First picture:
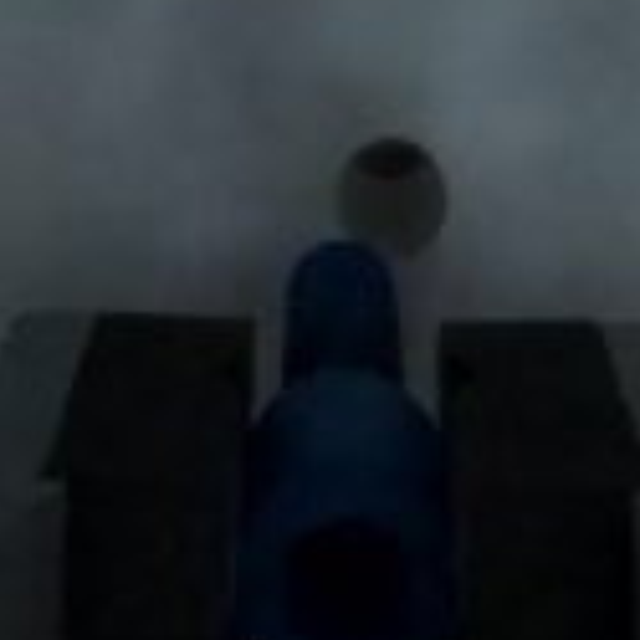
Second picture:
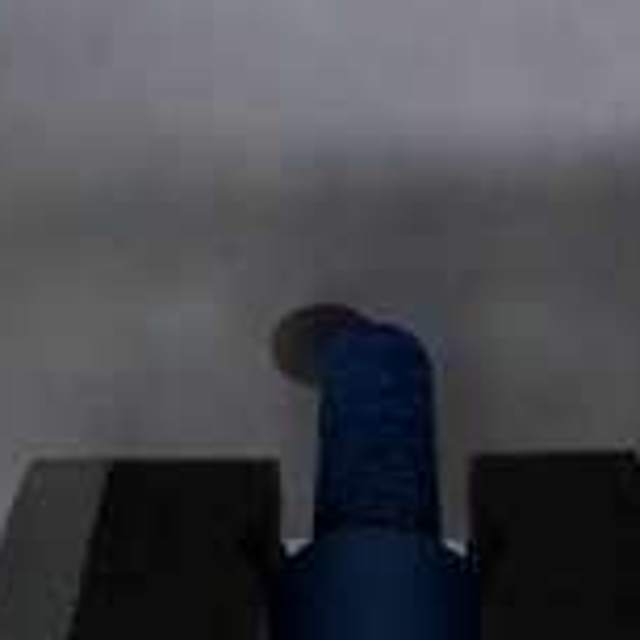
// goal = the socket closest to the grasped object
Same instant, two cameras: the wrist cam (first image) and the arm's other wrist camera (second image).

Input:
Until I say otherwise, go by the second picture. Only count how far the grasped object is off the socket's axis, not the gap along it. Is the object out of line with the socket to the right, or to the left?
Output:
right
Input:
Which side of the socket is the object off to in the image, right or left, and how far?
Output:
Right, 3.9 mm
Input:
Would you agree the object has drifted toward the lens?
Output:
Yes
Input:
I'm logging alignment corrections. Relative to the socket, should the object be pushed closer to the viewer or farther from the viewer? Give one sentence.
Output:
It should be pushed farther from the viewer.
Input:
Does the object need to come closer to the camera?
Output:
No.
